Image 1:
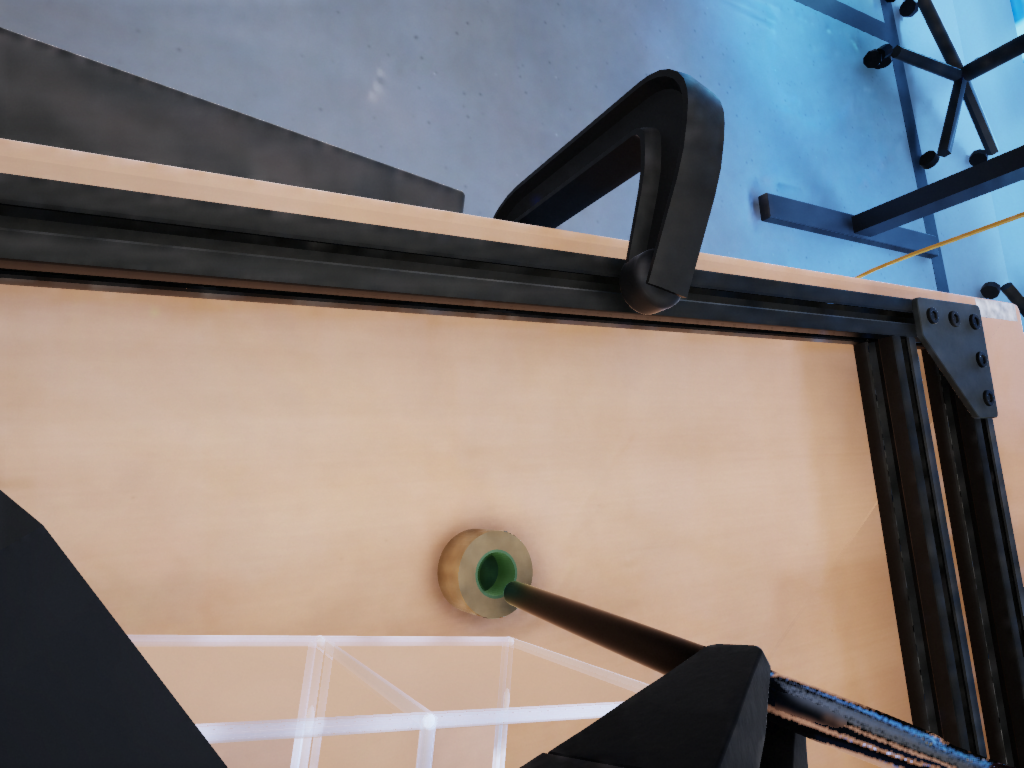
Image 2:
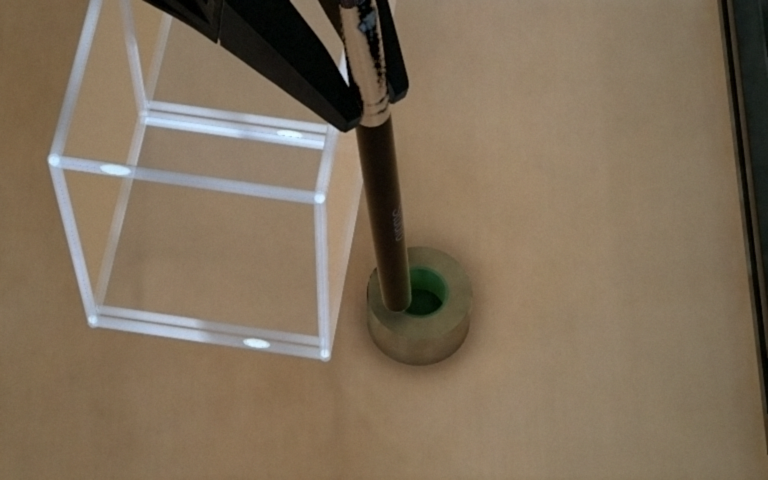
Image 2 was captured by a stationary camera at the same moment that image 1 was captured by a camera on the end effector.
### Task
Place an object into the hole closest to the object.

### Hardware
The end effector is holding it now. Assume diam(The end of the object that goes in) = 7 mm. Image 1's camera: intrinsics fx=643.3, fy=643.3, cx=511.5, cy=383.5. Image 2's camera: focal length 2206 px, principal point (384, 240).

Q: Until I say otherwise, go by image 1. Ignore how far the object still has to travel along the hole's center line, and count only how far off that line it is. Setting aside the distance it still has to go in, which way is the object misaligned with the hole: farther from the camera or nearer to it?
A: Farther
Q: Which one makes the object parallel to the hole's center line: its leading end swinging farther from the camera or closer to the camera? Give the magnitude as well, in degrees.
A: closer, 0.1°
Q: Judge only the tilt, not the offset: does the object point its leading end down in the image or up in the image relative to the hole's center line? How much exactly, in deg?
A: up, 4.8°
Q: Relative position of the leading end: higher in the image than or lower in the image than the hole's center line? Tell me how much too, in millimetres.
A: lower, 4.1 mm
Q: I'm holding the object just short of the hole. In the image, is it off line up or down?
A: down
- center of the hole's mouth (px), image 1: (496, 573)
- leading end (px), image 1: (511, 591)
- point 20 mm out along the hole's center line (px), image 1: (532, 580)
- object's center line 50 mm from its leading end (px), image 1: (617, 635)
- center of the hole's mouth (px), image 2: (419, 292)
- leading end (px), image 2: (397, 302)
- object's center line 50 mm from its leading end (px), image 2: (382, 194)
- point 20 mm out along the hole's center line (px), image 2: (421, 252)
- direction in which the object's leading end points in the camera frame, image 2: [0.07, 0.49, 0.87]
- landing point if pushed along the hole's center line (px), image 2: (397, 305)
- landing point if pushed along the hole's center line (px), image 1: (508, 591)
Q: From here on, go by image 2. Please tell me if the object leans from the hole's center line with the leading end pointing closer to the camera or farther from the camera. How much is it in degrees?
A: closer, 1.2°
